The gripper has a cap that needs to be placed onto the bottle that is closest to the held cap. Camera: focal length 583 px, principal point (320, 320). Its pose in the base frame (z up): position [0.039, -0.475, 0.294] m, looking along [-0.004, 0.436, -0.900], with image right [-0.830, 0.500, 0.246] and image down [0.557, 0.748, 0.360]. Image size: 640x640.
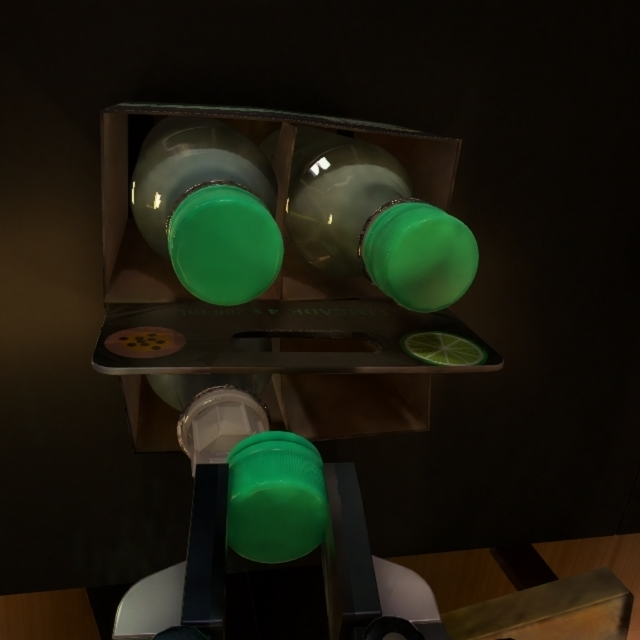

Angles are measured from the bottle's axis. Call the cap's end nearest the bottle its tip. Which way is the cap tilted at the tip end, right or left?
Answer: Right
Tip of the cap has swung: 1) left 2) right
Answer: 2
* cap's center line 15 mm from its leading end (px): (276, 515)
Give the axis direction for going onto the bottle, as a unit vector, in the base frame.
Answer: [0.00, 0.00, -1.00]
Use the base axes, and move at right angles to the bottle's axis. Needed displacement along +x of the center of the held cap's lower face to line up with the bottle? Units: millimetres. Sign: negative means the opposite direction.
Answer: 9
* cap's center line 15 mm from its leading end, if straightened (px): (284, 509)
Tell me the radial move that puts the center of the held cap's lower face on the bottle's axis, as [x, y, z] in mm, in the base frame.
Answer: [9.3, -3.1, 0.0]
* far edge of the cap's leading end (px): (281, 506)
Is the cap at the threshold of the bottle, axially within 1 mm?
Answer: no
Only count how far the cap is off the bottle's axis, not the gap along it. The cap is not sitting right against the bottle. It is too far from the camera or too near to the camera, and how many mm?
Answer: Too near to the camera, by 1 mm.
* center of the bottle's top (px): (231, 462)
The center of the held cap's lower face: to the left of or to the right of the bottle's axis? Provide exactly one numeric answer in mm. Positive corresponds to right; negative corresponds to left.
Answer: 10
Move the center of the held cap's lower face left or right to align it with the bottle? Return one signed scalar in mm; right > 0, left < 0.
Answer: -10
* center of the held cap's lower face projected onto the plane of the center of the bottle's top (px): (267, 450)
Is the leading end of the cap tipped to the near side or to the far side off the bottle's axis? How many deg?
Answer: near side, 4°
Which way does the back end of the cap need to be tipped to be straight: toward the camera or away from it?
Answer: The back end needs to be tipped toward the camera.
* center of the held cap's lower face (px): (273, 470)
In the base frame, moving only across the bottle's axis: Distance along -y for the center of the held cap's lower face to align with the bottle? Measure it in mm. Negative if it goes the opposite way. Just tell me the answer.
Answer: 3
